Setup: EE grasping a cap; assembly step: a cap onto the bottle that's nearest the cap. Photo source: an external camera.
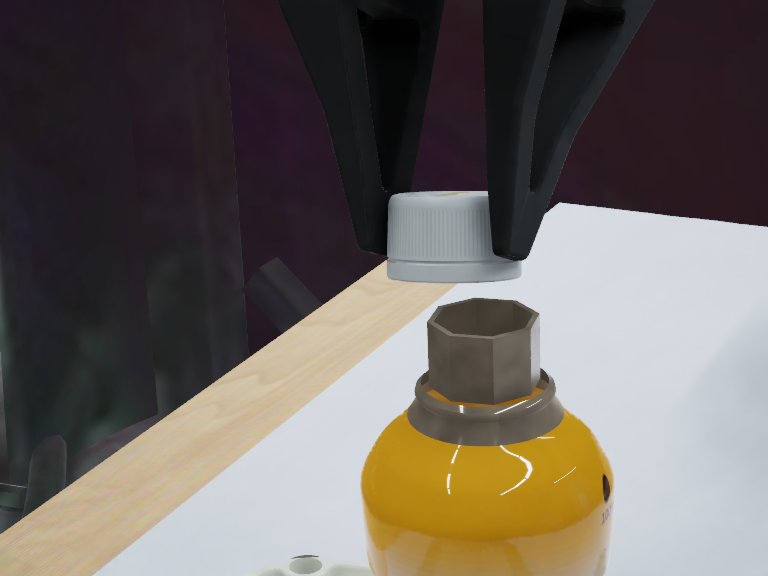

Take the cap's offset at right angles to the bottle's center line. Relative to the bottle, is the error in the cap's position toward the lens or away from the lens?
Away from the lens

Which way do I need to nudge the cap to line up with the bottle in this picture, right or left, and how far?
Right, 6.5 mm

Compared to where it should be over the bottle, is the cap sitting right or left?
left

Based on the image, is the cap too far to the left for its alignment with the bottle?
Yes

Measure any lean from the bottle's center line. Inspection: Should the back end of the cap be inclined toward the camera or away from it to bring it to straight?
The back end should be inclined 15° toward the camera.

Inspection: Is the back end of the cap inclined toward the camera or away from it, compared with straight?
The back end is inclined 15° away from the camera.
